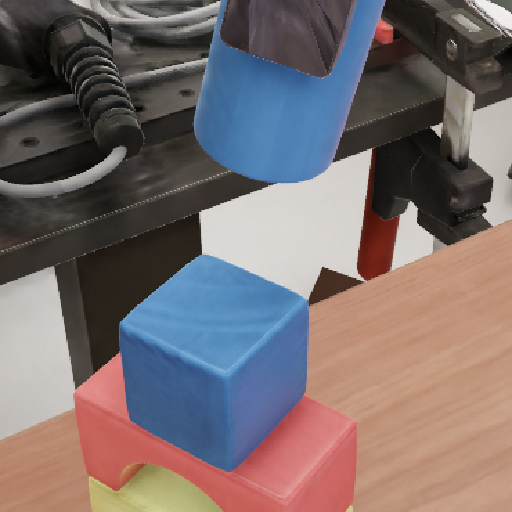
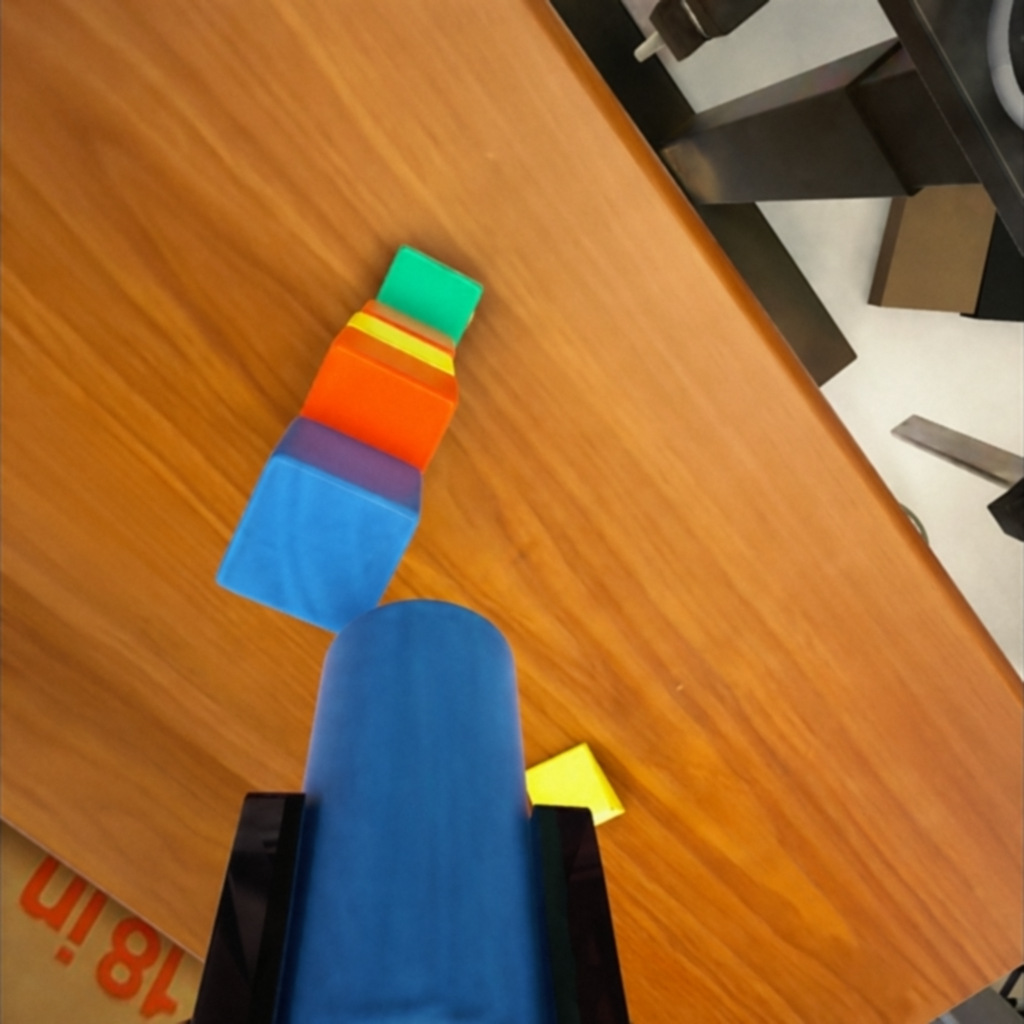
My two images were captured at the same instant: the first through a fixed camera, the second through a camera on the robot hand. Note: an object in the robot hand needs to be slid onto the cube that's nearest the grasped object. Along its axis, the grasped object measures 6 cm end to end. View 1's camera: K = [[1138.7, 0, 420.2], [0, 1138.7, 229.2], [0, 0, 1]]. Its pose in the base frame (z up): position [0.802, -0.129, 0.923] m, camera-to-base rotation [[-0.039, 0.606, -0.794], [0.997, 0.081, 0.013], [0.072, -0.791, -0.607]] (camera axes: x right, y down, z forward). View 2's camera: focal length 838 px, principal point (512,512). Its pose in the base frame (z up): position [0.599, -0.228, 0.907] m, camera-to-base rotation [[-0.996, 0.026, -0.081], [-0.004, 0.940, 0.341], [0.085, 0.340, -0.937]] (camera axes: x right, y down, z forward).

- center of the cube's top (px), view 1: (214,308)
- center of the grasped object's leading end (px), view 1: (264,139)
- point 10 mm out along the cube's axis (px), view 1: (212,272)
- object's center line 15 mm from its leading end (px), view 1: (279,80)
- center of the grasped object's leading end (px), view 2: (420,671)
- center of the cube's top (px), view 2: (316,552)
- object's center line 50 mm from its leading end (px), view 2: (409,997)
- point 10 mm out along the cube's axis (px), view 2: (308,574)
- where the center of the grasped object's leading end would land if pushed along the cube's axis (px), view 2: (422,587)
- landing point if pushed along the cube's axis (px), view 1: (265,254)
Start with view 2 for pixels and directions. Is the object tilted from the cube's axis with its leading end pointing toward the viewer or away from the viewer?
toward
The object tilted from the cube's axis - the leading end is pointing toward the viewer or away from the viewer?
toward
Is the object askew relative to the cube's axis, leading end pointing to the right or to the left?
left
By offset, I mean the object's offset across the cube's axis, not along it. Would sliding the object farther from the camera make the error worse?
Yes
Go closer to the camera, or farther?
Closer.
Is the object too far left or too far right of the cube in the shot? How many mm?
Right, 20.7 mm
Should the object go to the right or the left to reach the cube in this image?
The left
